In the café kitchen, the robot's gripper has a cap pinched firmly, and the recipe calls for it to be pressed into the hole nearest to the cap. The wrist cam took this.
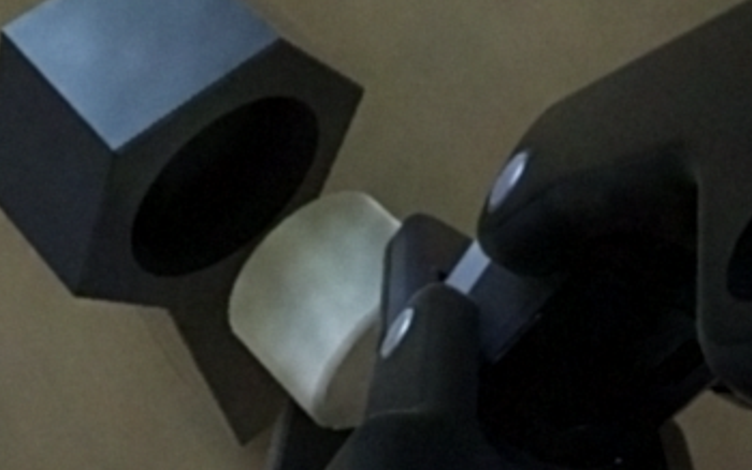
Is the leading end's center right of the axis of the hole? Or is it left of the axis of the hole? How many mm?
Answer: Right, 0.2 mm
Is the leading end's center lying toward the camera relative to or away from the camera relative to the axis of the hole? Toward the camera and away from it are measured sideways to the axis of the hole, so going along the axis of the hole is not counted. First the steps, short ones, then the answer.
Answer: Leading end at (308, 269), hole at (229, 189)
Gap along the axis ≈ 9.9 mm
Pushed straight in, it lands at (262, 222)
Its miss has a component of 46.6 px away from the camera
Scale that way ≈ 3.6 px/mm
Offset = 46.6 / 3.6 = 12.9 mm
So: Away
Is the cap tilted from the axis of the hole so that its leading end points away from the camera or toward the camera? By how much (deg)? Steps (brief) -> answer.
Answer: If it were straight, the cap would be seen about 66° from end-on
It's seen about 59° from end-on
Its tail end leans 66 - 59 = 7° toward the camera, so its leading end points away from the camera
So: Away, 7°
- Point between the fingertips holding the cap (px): (412, 353)
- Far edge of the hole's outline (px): (266, 228)
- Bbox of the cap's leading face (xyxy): [229, 191, 381, 344]
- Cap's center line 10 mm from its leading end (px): (354, 315)
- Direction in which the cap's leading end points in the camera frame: [-0.64, -0.59, 0.48]
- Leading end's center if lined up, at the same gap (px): (277, 240)
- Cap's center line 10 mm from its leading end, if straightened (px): (356, 319)
